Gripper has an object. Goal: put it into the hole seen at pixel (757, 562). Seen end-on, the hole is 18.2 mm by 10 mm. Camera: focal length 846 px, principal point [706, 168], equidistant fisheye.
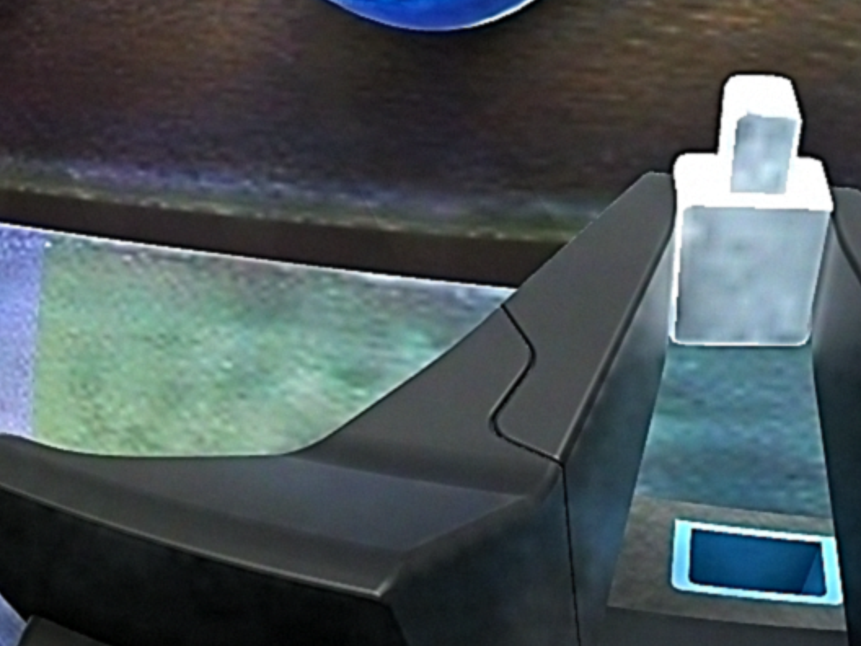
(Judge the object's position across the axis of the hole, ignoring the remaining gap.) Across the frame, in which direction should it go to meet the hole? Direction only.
right
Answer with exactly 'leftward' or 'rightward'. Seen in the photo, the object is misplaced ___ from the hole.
leftward
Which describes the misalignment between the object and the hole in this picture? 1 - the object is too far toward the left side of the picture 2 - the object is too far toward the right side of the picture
1
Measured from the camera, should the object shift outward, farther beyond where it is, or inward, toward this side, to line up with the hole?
Inward
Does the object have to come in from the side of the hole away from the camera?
Yes
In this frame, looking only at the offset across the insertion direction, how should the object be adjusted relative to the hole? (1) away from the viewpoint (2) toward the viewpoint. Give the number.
2
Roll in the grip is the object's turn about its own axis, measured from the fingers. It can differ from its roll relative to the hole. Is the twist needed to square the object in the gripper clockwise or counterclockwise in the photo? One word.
clockwise
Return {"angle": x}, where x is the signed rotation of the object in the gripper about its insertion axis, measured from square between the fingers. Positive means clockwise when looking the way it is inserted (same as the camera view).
{"angle": -5}
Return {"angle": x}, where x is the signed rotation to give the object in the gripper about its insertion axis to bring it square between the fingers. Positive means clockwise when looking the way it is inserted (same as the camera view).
{"angle": 5}
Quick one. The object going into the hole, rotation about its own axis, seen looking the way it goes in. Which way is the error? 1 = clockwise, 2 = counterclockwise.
2
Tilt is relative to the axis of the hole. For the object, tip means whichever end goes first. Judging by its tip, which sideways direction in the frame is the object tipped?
Right
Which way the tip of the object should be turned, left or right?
It should be turned to the left.
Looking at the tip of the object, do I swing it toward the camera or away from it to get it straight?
Toward
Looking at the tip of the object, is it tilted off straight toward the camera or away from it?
Away
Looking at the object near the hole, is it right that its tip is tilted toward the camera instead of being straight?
No
